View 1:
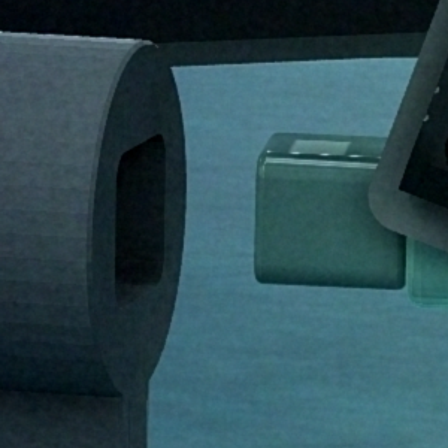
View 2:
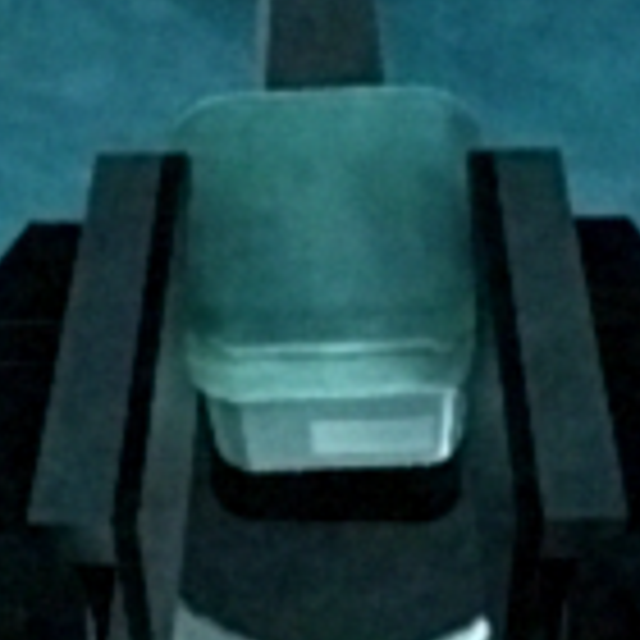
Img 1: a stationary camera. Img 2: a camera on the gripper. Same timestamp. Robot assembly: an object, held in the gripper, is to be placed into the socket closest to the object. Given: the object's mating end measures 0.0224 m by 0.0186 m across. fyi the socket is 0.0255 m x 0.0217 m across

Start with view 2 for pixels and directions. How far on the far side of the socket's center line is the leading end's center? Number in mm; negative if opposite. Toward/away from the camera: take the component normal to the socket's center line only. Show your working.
View 2: leading end at (337, 376), socket at (335, 418)
View 1: leading end at (262, 207), socket at (140, 220)
Let g be the gap along the axis, d the offset away from view 2's camera, and s the offset to the right in view 2
s ≈ -1.1 mm
In view 2 it looks 3.8 mm out along the axis: 0.39 g + 0.92 d + 0.01 s = 3.8
In view 1 it looks 16.6 mm out along the axis: 0.97 g - 0.03 d - 0.26 s = 16.6
Solving: g = 16.7 mm, d = -2.9 mm
=> -2.9
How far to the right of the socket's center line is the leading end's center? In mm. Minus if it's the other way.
-1.1
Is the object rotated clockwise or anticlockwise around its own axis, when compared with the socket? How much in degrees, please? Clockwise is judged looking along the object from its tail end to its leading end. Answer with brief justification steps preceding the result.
Across its leading end, its midline runs from (217, 381) to (457, 371)
Matched to the socket, that would run from (217, 380) to (457, 372)
So it's rolled about 0°
=> 0°
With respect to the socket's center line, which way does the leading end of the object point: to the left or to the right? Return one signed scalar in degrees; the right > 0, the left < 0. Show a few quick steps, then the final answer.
Leading end at (337, 376)
30 mm back along its center line: (326, 219)
If it were straight, that would be at (383, 222)
The difference has a component of 55.3 px to the left
At about 12.89 px/mm, that's 55.3 / 12.89 = 4.3 mm
Its tail end leans asin(4.3 / 30) = 8° that way, so its leading end points to the right
=> 8
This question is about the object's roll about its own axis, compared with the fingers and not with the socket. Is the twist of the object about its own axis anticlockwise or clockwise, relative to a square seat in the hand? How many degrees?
Anticlockwise, 2°
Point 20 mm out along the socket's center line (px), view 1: (280, 228)
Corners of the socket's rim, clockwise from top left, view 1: (116, 156), (165, 129), (163, 281), (114, 313)
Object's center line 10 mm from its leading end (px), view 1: (334, 210)
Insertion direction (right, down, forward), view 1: [-0.99, -0.06, 0.15]
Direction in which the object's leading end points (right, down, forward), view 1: [-1.00, -0.05, 0.01]
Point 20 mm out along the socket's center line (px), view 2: (361, 337)
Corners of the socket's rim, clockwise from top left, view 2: (212, 319), (451, 326), (464, 522), (210, 519)
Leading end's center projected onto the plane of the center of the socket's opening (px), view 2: (317, 442)
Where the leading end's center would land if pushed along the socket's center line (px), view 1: (144, 199)
